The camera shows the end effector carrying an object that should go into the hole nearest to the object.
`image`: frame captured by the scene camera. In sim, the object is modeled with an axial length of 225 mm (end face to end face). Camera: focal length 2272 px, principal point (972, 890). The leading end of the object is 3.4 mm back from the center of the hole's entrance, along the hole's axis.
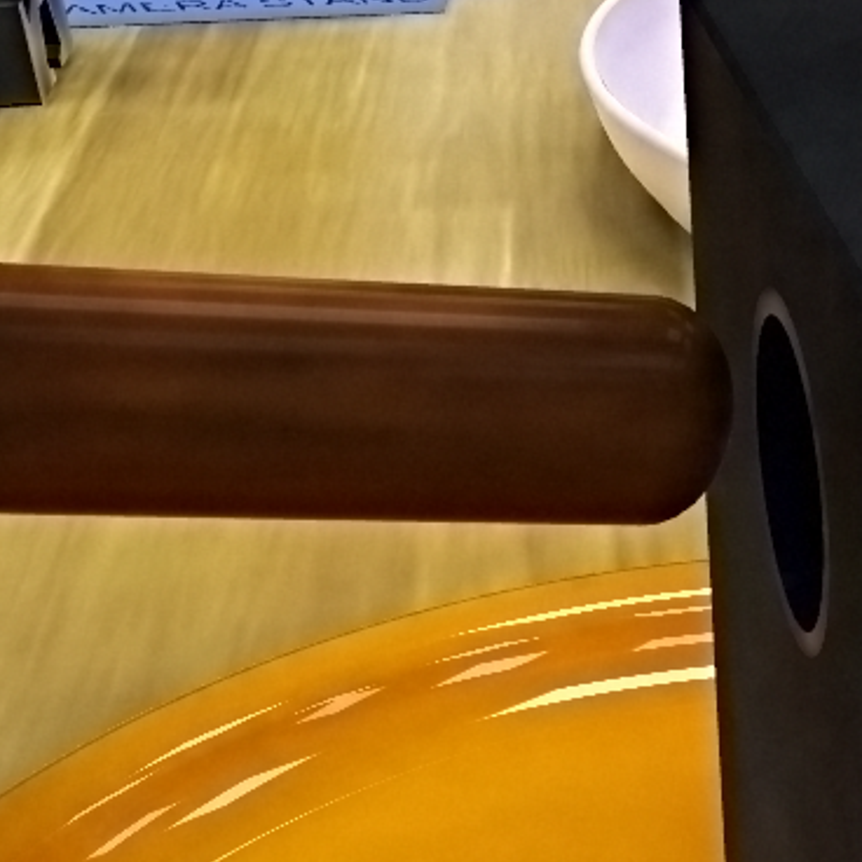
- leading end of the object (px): (731, 414)
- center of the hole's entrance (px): (788, 477)
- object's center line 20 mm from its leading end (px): (374, 398)
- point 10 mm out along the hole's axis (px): (623, 501)
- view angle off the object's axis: 78 degrees
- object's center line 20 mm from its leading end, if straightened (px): (379, 462)
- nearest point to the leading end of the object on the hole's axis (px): (732, 485)
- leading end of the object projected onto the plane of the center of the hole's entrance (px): (789, 407)
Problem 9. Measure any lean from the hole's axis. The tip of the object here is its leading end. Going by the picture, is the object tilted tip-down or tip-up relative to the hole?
tip-down
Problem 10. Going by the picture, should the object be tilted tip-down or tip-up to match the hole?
tip-up
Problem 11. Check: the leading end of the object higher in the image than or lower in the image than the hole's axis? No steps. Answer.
higher
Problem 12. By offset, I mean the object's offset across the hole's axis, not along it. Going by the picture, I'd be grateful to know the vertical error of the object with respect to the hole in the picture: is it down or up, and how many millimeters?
Up, 4 mm
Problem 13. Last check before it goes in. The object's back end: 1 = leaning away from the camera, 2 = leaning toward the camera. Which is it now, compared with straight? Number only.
2
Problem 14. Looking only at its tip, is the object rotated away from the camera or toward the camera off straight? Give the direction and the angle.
Away from the camera, 2°
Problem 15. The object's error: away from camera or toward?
Toward the camera.
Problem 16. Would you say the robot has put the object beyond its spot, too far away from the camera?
No
